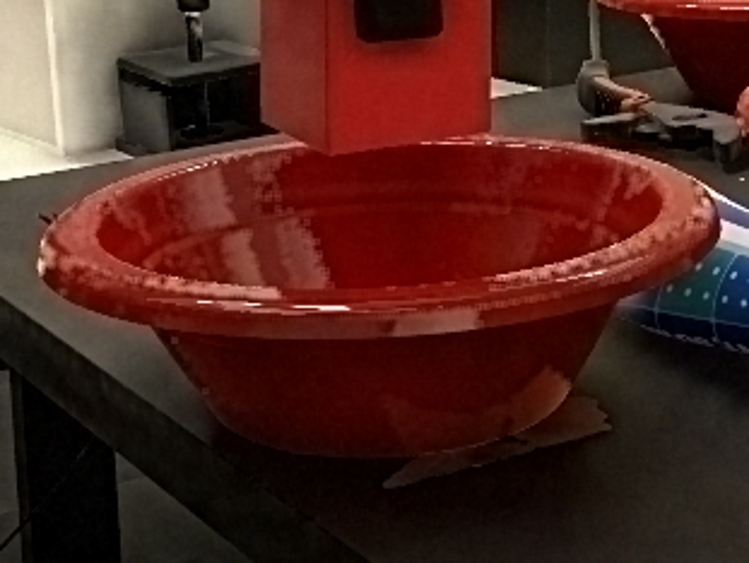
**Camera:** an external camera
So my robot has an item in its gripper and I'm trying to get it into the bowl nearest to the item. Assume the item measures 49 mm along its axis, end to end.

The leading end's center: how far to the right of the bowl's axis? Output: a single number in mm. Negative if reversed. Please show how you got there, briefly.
Leading end at [374, 127], bowl at [382, 204]
Gap along the axis ≈ 20.5 mm
Pushed straight in, it lands at [378, 204]
Its miss has a component of 4.2 px to the left
Scale that way ≈ 3.81 px/mm
Offset = 4.2 / 3.81 = 1.1 mm
Final answer: -1.1
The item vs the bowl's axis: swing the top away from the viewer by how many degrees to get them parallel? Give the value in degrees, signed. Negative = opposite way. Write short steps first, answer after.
If it were straight, the item would be seen about 78° from end-on
It's seen about 78° from end-on
Its top leans 78 - 78 = 0°
Final answer: 0
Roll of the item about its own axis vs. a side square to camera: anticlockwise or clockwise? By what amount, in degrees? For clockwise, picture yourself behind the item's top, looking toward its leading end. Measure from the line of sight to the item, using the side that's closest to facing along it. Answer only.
Anticlockwise, 24°
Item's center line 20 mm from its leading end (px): [371, 52]
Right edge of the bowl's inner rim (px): [664, 188]
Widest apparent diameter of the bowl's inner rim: 568 px
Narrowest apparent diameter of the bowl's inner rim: 145 px
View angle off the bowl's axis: 76°
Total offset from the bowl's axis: 1.1 mm
